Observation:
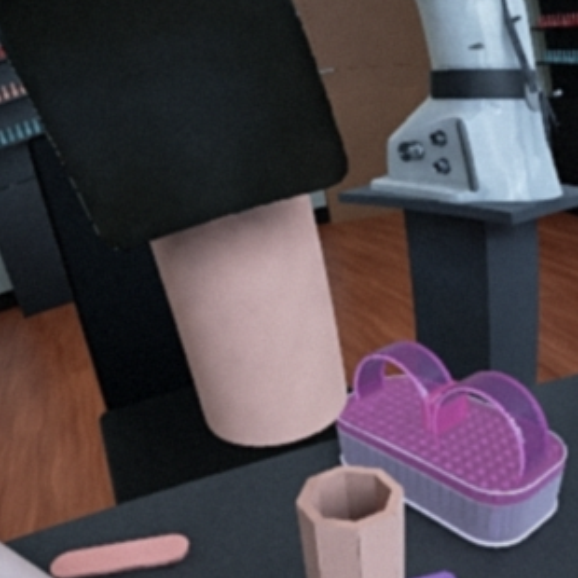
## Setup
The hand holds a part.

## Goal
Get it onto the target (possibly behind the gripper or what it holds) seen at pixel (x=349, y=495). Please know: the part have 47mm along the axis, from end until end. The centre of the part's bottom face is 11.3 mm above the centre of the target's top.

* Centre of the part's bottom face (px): [275, 401]
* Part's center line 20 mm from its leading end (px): [238, 253]
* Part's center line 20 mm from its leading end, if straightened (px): [243, 247]
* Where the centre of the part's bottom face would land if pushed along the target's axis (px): [288, 476]
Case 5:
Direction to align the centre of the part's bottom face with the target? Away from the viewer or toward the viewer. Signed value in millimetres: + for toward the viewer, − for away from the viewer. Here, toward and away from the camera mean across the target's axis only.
5.9
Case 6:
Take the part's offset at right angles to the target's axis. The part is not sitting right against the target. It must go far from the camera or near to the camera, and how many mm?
Near to the camera, by 5.9 mm.
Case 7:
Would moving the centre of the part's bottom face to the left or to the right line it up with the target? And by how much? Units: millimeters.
Right, 7.7 mm
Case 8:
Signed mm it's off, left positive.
7.7 mm
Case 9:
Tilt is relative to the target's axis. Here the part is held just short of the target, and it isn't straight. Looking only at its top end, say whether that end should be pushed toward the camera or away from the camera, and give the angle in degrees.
Away from the camera, 6°
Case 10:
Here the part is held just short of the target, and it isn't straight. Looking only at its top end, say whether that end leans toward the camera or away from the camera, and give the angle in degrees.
Toward the camera, 6°
